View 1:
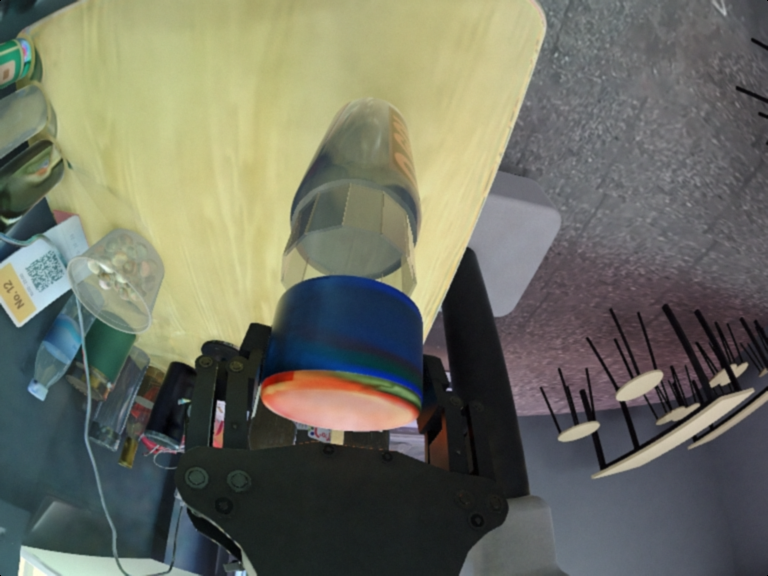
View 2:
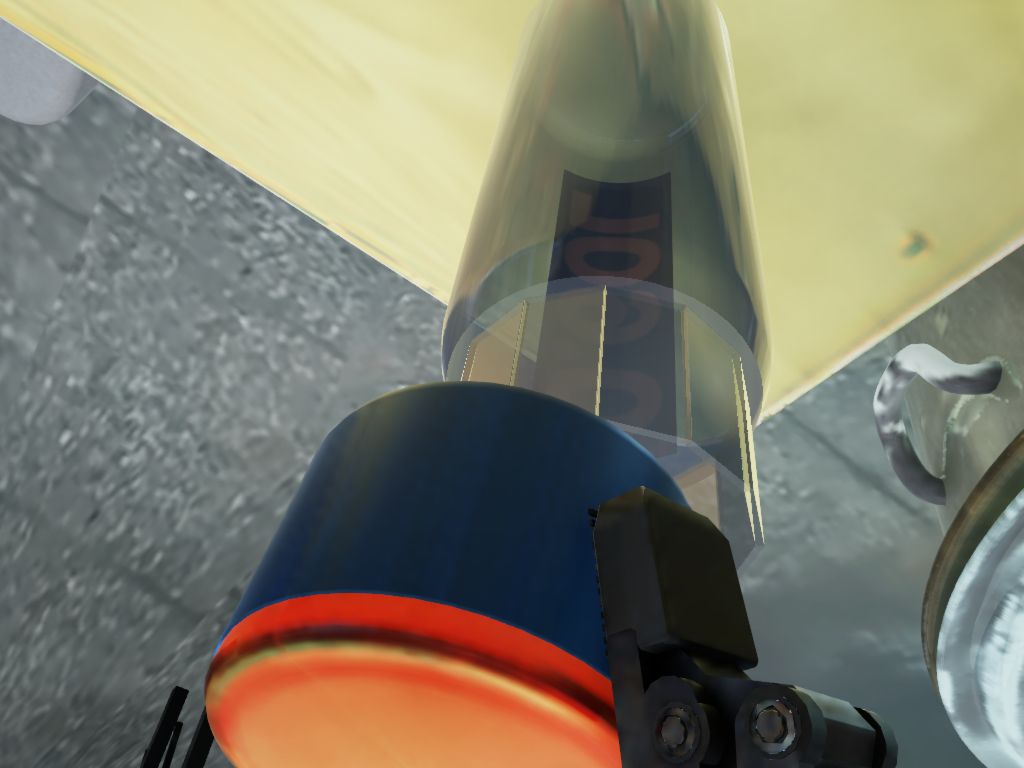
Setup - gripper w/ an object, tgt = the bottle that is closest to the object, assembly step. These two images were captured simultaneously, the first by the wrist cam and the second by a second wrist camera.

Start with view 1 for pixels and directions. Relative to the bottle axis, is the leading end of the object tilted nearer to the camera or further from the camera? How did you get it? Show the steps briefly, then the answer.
Leading end at (348, 321)
30 mm back along its center line: (342, 387)
If it were straight, that would be at (342, 383)
The difference has a component of 4.5 px further from the camera
At about 1.2 px/mm, that's 4.5 / 1.2 = 3.8 mm
Its rear end leans asin(3.8 / 30) = 7° that way, so its leading end points nearer to the camera
Answer: nearer

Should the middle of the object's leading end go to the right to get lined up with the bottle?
no

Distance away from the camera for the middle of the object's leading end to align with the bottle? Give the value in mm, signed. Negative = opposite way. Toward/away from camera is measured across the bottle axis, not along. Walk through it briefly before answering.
View 1: leading end at (348, 321), bottle at (347, 282)
View 2: leading end at (500, 534), bottle at (591, 534)
Let g be the gap along the axis, d the offset away from view 1's camera, and s the offset to the right in view 1
s ≈ 2.4 mm
In view 1 it looks 16.6 mm out along the axis: 0.7 g + 0.71 d - 0.01 s = 16.6
In view 2 it looks 1.2 mm out along the axis: 0.8 g - 0.36 d + 0.47 s = 1.2
Solving: g = 7.4 mm, d = 16.2 mm
Answer: -16.2

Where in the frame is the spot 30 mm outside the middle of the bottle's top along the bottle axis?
(340, 342)

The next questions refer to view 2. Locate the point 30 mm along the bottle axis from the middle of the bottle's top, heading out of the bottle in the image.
(580, 701)

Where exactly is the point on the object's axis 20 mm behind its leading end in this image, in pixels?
(468, 639)

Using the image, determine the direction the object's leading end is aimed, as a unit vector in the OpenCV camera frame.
[0.22, -0.62, 0.75]

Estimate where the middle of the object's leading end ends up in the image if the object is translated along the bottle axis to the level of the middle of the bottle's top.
(506, 498)

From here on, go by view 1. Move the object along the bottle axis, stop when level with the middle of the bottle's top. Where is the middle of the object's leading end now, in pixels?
(350, 308)

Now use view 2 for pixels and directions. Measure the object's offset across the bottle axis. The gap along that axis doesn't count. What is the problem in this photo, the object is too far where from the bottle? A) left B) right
A

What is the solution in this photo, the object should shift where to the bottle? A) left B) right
B
